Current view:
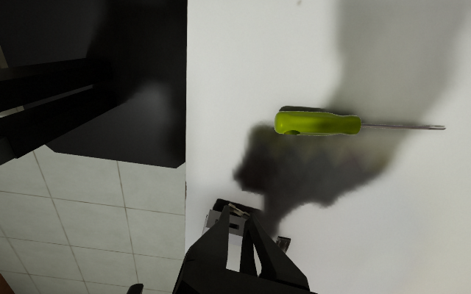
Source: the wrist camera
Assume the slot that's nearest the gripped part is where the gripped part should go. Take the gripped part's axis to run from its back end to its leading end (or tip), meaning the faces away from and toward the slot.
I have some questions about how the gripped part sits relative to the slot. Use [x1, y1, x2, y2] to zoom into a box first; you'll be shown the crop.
[200, 180, 300, 280]
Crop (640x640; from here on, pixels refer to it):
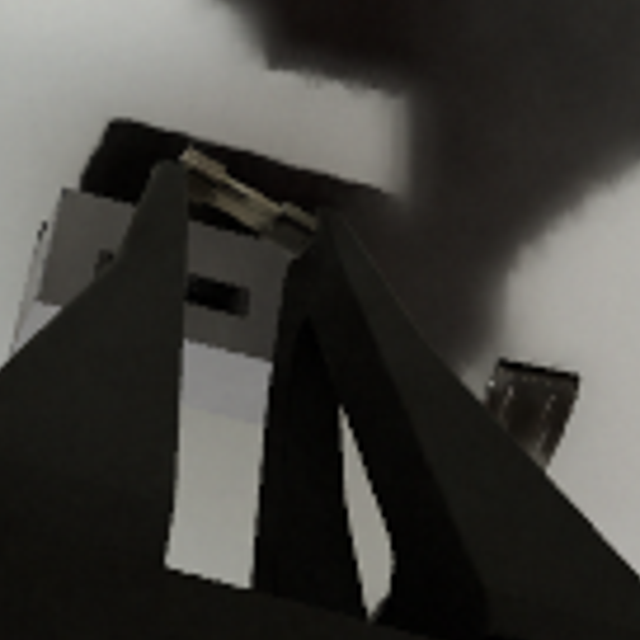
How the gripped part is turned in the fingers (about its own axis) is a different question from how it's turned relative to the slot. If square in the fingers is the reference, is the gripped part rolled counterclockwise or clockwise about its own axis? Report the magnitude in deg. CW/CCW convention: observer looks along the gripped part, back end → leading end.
Clockwise, 13 degrees
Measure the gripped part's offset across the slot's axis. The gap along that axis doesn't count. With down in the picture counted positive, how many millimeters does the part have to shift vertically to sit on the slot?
-3 mm
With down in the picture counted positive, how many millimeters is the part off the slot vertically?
3 mm
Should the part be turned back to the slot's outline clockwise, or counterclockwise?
counterclockwise
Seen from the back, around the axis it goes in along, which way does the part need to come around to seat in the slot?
Counterclockwise
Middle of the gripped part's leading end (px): (232, 216)
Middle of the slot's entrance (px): (173, 283)
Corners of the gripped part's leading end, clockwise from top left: (171, 171), (300, 244), (293, 261), (163, 187)
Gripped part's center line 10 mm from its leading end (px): (252, 192)
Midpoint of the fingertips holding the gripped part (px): (235, 218)
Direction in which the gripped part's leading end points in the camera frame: [-0.27, 0.56, 0.78]
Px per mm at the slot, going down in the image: 6.3
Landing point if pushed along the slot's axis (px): (175, 300)
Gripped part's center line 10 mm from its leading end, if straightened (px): (252, 185)
